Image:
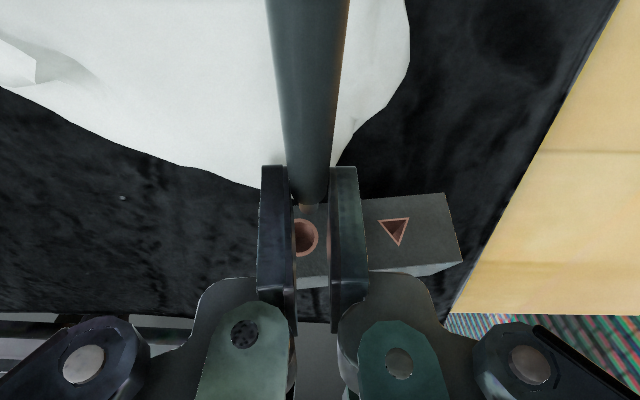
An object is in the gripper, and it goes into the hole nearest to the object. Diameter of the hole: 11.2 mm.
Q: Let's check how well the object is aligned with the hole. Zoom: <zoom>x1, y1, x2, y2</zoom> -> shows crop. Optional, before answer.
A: <zoom>240, 140, 370, 270</zoom>
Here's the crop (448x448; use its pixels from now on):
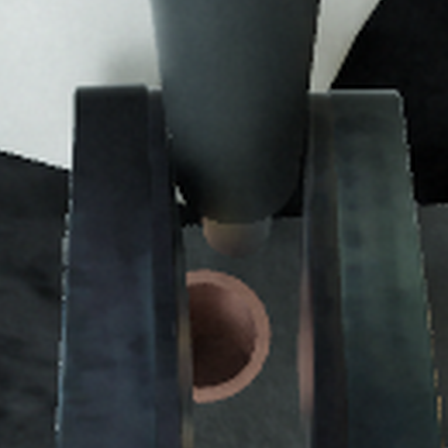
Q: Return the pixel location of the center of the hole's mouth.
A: (202,334)
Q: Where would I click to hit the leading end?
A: (236,226)
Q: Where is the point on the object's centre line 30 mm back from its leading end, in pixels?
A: (235,55)
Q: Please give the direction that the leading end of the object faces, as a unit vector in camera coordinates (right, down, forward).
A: [-0.03, 0.38, 0.92]
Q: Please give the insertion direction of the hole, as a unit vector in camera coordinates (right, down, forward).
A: [-0.03, 0.36, 0.93]
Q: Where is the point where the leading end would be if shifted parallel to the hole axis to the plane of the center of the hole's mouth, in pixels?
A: (237,287)
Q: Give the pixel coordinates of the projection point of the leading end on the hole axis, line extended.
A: (195,280)
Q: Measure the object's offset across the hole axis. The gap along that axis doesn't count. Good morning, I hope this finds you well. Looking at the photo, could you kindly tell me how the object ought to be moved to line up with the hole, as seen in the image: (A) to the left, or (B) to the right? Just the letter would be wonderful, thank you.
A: A
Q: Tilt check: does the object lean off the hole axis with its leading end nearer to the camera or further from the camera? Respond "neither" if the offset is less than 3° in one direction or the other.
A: neither
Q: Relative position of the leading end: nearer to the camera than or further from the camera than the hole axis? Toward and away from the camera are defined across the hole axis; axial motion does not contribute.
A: further
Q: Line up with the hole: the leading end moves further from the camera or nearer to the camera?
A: nearer
